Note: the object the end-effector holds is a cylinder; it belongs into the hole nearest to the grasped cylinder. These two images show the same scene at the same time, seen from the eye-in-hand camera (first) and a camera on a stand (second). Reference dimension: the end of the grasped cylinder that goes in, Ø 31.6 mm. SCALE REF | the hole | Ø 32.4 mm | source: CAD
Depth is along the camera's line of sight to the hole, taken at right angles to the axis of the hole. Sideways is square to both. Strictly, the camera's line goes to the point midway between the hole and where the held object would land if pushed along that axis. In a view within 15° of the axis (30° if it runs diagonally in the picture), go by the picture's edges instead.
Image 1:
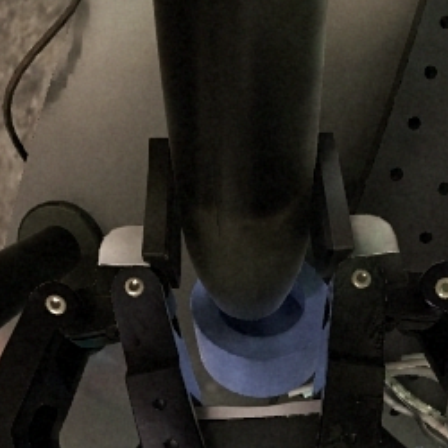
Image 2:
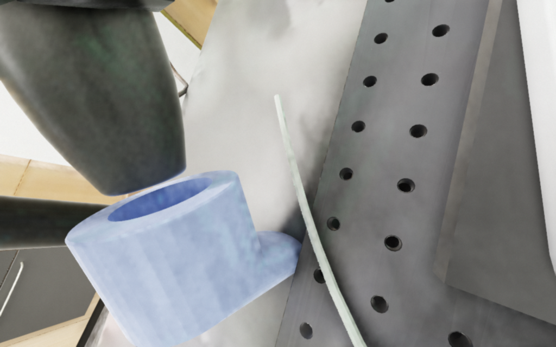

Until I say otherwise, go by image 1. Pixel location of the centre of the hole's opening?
(260, 300)
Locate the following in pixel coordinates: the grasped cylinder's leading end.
(249, 293)
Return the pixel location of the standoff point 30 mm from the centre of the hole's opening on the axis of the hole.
(260, 250)
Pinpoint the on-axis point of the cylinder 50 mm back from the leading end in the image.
(245, 196)
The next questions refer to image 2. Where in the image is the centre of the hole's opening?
(165, 195)
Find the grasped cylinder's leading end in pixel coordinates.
(149, 182)
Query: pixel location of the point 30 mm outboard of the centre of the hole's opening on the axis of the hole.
(126, 106)
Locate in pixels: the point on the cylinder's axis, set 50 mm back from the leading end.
(75, 16)
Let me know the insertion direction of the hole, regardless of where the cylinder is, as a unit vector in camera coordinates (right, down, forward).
[0.24, 0.93, 0.28]
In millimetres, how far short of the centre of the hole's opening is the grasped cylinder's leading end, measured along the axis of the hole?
5.4 mm
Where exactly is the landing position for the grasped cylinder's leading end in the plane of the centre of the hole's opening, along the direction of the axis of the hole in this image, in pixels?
(156, 196)
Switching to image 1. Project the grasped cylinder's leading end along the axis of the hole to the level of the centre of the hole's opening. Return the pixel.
(249, 301)
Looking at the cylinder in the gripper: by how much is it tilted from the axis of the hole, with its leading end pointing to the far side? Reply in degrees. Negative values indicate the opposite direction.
-1
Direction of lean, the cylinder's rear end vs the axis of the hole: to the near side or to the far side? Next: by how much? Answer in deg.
far side, 1 degree
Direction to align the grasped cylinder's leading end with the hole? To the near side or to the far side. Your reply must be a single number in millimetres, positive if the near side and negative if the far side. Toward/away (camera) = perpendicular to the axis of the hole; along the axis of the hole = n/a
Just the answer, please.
-0.5
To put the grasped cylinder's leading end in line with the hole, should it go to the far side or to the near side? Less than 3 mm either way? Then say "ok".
ok
